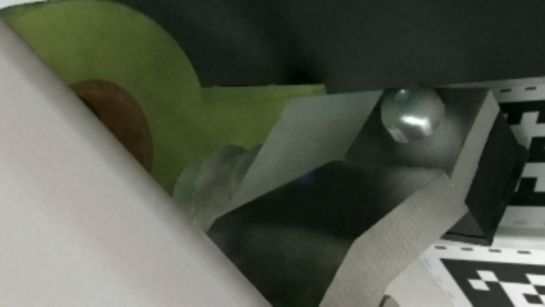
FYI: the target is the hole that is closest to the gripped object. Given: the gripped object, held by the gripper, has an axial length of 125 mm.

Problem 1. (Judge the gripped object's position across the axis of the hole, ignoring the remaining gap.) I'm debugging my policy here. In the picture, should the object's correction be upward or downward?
Upward
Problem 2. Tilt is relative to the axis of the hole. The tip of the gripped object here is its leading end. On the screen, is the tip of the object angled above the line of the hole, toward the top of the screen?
No
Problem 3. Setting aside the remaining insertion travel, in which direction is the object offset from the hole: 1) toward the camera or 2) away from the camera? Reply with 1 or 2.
2
